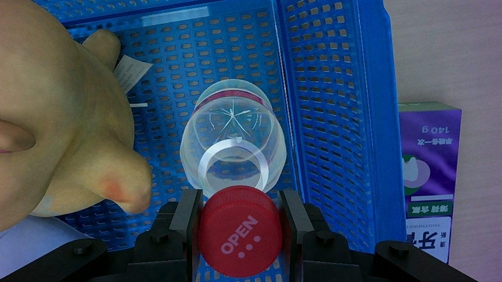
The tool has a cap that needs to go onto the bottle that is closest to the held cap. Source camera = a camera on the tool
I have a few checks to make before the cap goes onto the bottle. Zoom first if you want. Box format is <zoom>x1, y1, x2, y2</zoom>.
<zoom>120, 72, 330, 282</zoom>
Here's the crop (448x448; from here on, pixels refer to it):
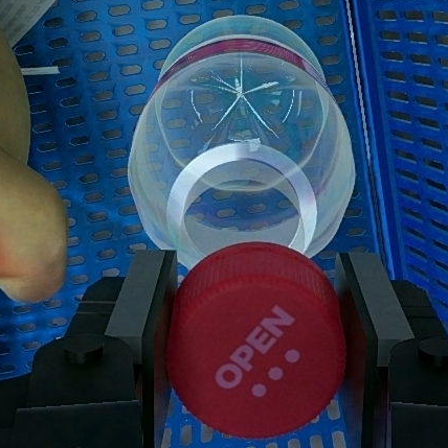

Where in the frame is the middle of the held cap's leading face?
(255, 321)

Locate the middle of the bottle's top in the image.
(242, 216)

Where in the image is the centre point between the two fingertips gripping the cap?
(256, 319)

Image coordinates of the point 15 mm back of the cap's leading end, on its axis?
(256, 362)

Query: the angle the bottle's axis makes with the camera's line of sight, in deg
18°

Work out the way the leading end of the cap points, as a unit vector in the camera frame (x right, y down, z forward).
[-0.03, -0.24, 0.97]

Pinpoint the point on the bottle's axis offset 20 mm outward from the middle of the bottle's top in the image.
(242, 249)

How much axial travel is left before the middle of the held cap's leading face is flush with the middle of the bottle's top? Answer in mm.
41 mm

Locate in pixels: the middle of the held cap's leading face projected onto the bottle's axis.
(242, 292)

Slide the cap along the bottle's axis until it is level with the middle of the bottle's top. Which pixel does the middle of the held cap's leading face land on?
(253, 239)

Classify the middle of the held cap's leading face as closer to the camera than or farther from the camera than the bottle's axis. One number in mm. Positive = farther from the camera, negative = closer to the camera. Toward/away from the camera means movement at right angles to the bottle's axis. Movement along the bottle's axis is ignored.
+5

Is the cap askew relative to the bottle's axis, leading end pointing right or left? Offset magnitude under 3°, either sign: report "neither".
neither

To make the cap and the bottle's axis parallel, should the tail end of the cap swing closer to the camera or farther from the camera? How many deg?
0°

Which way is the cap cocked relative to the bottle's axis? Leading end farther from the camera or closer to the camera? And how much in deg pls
0°
